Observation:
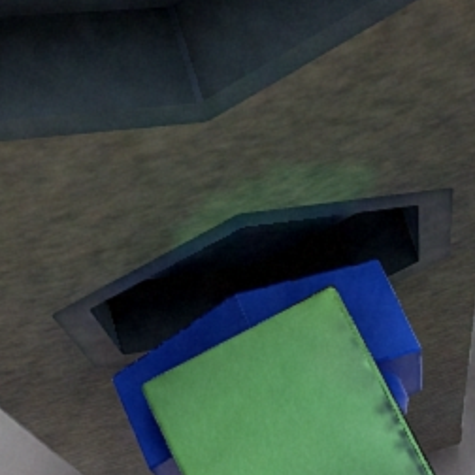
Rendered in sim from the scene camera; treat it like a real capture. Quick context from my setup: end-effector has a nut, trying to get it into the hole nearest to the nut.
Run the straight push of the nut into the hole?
Not yet. Swing the nut's tail end 7° left, pivoting on its leading end. Move the nut 3.1 mm right and 5.3 mm closer to the camera. Then guide it straight in.

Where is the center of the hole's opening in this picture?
(262,284)

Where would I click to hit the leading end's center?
(253,339)

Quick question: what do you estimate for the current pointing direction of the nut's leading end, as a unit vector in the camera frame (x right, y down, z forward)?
[-0.39, -0.87, 0.31]

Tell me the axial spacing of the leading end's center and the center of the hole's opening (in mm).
4.8
